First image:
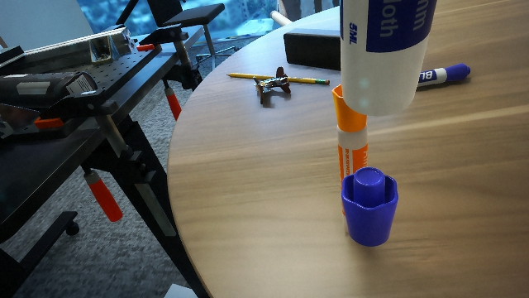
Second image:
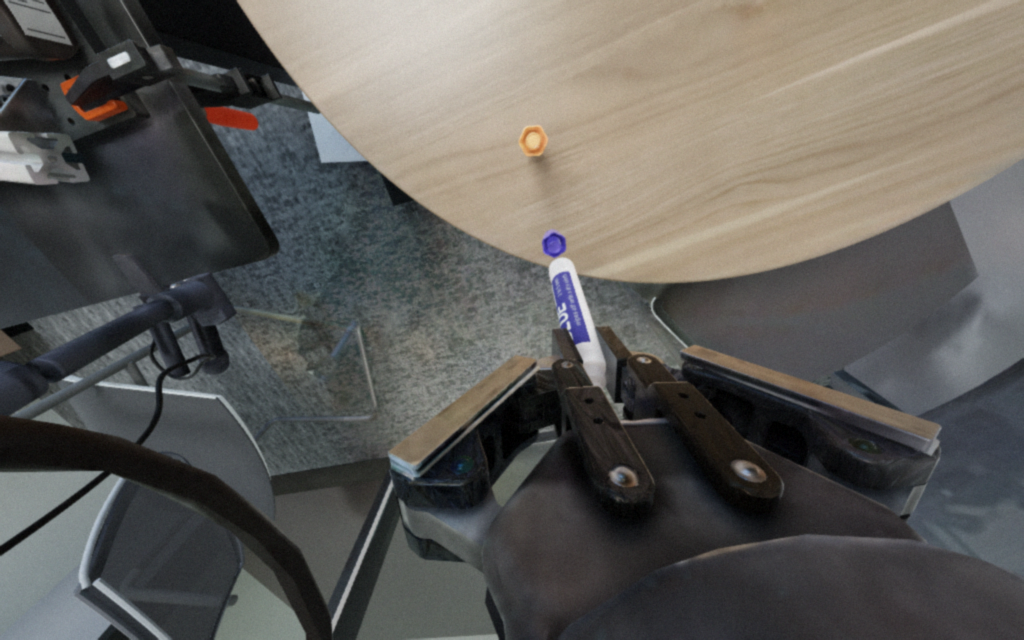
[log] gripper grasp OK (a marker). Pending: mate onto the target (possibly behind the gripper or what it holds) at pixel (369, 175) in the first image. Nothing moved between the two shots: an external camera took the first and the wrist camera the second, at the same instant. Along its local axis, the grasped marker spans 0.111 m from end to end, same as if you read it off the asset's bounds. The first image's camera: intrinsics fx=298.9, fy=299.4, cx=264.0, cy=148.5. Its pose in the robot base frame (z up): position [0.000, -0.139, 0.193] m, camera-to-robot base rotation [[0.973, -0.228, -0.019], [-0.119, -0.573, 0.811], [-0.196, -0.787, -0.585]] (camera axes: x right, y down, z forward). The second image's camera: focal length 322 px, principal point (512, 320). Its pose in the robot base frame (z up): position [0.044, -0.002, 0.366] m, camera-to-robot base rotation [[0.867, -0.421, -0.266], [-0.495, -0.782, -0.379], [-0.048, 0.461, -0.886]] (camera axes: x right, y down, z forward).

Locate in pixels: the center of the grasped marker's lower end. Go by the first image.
(377, 92)
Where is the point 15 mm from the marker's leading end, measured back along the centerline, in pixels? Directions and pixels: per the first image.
(382, 38)
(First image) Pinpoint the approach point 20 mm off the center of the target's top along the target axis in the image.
(369, 126)
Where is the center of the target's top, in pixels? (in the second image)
(554, 247)
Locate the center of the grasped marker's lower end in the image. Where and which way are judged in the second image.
(561, 268)
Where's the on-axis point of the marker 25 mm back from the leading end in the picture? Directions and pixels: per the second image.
(567, 289)
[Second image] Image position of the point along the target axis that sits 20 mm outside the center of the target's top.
(556, 254)
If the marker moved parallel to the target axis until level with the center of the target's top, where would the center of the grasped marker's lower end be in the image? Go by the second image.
(557, 254)
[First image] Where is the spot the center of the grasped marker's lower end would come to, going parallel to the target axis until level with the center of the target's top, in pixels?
(374, 188)
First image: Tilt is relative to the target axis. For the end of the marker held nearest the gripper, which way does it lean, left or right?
right
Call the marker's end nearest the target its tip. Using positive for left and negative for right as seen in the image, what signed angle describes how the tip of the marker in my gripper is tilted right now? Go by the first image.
3°
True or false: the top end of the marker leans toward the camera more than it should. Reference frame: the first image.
True
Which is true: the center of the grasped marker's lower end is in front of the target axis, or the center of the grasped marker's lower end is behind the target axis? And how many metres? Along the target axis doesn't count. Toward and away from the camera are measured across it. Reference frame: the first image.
0.0057 m in front
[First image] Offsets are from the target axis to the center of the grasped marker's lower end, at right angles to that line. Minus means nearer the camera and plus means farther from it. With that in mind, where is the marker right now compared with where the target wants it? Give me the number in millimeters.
-5.7 mm
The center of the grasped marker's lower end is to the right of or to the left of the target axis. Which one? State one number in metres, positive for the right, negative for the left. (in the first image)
0.0018
